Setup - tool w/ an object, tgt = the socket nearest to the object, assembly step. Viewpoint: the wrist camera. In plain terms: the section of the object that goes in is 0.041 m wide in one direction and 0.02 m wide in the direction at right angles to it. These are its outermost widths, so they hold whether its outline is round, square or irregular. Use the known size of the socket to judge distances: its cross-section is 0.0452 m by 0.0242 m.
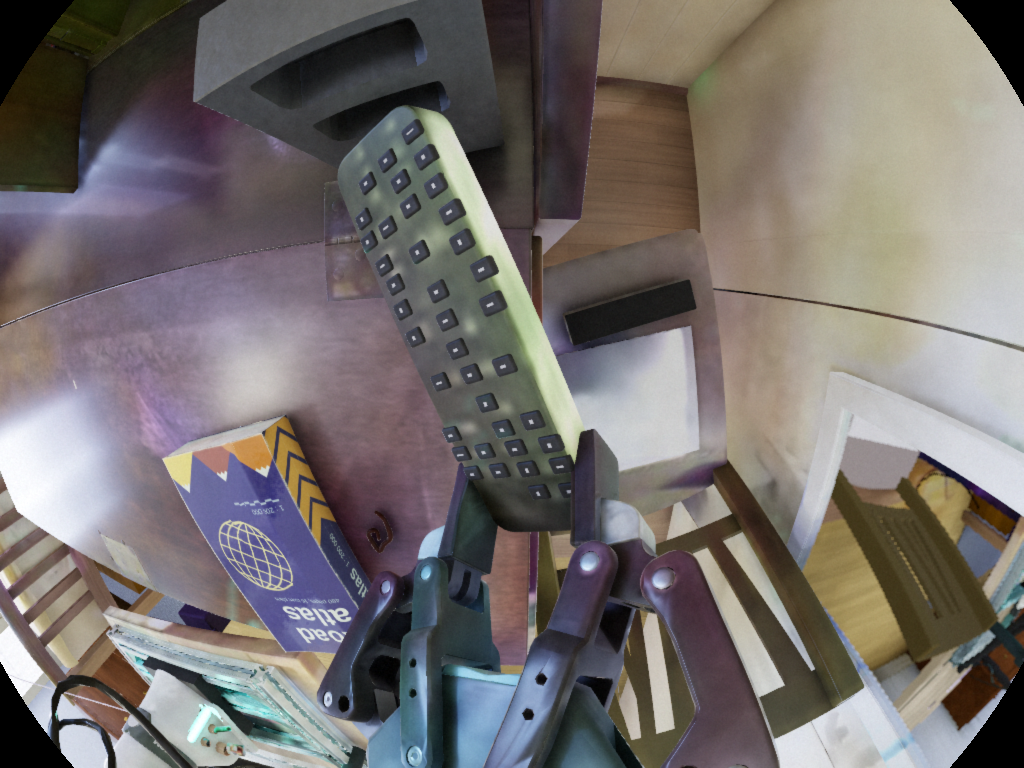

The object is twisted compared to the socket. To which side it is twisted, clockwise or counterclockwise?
Counterclockwise
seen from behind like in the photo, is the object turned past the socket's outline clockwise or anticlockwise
anticlockwise
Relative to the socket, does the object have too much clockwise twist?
No.
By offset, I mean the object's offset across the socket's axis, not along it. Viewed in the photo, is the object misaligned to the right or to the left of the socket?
Left
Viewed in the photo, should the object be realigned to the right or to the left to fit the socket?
Right
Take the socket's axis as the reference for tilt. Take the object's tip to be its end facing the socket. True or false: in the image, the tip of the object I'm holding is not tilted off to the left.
False
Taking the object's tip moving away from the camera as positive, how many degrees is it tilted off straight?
6°
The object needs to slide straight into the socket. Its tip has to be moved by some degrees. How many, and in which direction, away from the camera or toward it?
6 degrees, toward the camera.
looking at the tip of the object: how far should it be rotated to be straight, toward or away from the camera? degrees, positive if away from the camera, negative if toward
-6°
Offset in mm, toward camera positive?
2 mm
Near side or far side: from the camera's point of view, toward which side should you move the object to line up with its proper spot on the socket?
Far side
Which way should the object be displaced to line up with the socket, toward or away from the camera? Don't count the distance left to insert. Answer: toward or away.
away
